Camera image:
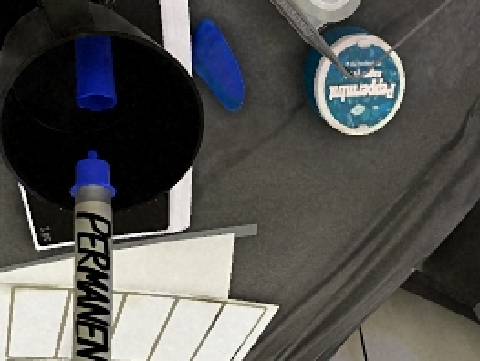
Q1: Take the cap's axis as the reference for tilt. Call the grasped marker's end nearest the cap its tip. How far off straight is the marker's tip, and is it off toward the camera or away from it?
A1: 10°, away from the camera
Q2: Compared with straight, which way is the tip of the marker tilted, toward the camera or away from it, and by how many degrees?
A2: Away from the camera, 10°
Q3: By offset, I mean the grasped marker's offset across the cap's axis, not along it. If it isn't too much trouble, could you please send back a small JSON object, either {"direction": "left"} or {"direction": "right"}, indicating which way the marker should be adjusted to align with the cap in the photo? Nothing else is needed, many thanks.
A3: {"direction": "right"}
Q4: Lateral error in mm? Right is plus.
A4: -2 mm
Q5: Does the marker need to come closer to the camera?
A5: No.
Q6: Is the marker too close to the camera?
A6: Yes.
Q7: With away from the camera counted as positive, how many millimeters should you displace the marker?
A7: 10 mm
